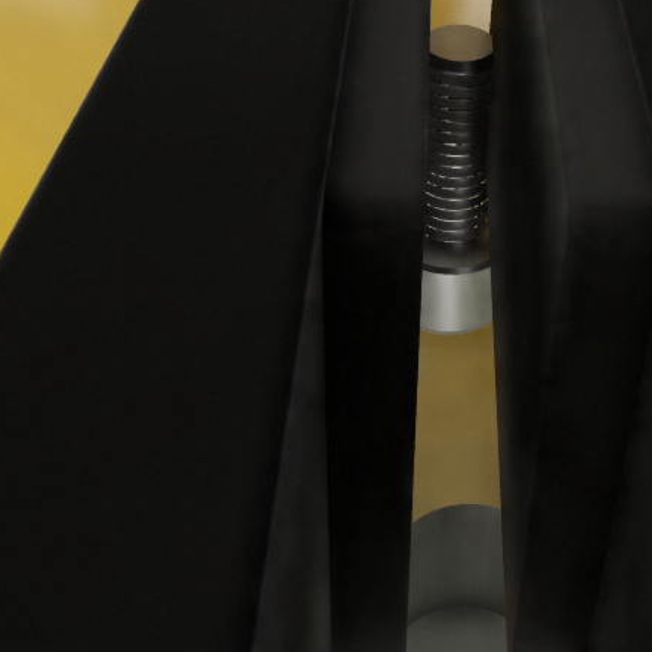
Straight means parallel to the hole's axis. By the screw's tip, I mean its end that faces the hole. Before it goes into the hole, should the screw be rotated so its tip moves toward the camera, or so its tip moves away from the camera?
It should be rotated so its tip moves toward the camera.
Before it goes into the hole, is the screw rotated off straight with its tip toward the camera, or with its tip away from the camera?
It's rotated with its tip away from the camera.
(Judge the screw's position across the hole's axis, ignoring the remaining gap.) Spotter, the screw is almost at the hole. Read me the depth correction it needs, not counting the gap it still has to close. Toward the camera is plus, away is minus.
-0.9 mm
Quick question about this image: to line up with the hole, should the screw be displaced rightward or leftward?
It should be displaced rightward.
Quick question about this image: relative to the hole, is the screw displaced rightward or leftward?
It's displaced leftward.
